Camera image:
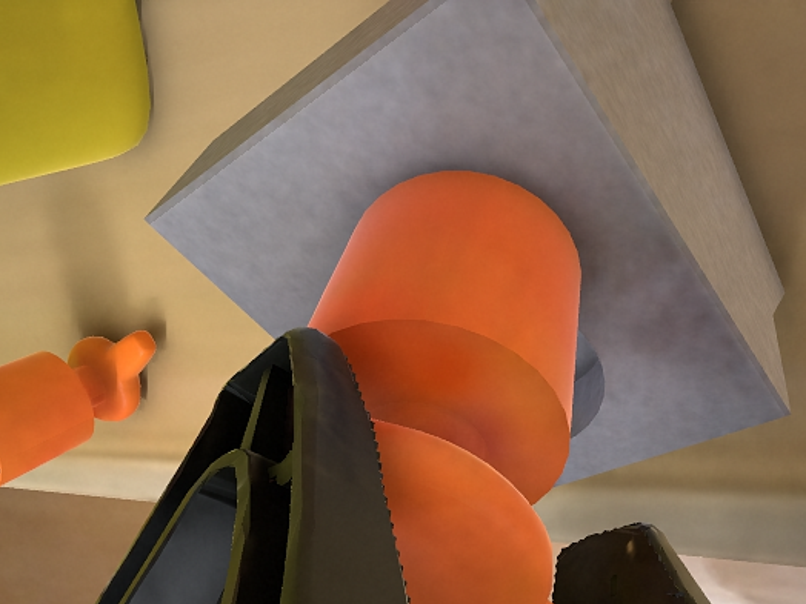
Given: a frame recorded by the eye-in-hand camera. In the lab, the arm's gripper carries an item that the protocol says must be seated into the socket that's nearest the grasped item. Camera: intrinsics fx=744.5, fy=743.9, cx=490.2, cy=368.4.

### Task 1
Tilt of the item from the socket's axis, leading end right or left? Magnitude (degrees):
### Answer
3° left
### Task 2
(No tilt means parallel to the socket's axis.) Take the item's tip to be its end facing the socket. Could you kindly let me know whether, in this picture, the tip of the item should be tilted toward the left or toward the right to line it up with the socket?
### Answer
The tip should be tilted toward the right.
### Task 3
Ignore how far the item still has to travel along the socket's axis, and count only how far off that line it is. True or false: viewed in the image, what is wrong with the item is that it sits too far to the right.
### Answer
False
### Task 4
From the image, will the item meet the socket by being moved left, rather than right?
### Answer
No
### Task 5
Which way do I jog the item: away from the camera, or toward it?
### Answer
away
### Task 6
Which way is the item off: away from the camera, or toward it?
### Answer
toward
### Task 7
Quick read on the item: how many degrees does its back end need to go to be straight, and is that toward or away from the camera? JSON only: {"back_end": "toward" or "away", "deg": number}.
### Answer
{"back_end": "away", "deg": 4}
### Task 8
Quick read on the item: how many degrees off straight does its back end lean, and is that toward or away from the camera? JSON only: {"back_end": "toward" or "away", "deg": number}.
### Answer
{"back_end": "toward", "deg": 4}
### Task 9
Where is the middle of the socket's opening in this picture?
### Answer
(490, 382)
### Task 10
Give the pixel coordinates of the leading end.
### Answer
(463, 279)
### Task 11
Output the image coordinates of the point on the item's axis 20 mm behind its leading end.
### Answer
(445, 370)
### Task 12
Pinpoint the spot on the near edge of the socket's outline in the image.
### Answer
(514, 296)
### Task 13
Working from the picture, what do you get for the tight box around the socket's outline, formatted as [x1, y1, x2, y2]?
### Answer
[379, 293, 604, 455]
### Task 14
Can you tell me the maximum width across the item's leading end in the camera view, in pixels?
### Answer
234
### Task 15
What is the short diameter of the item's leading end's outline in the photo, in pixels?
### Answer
195
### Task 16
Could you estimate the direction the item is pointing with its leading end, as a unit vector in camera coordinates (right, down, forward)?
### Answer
[0.08, -0.64, 0.76]
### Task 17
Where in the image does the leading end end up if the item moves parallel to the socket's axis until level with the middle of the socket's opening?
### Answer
(466, 269)
